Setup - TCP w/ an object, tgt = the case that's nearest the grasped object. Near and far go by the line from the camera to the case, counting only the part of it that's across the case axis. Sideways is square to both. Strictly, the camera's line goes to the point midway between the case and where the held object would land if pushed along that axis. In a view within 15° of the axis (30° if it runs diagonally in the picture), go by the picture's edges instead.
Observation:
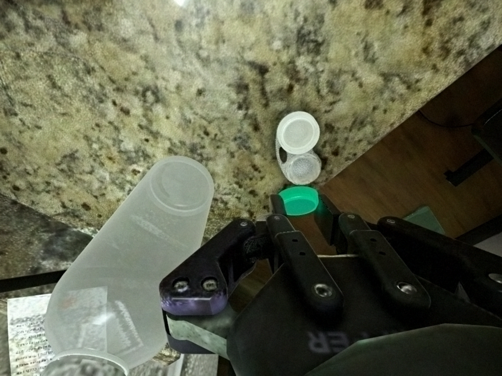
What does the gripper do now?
Swing the object's back end 11 degrees right and 24 degrees to the near side, pivoting on its leading end. Move the object 1.26 cm right and 0.42 cm to the near side. Then push it straight on.
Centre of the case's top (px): (303, 171)
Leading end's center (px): (296, 197)
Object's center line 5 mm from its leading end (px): (297, 202)
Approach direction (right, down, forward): [-0.02, -0.53, 0.85]
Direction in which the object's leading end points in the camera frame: [-0.02, -0.85, 0.53]
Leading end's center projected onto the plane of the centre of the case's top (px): (291, 180)
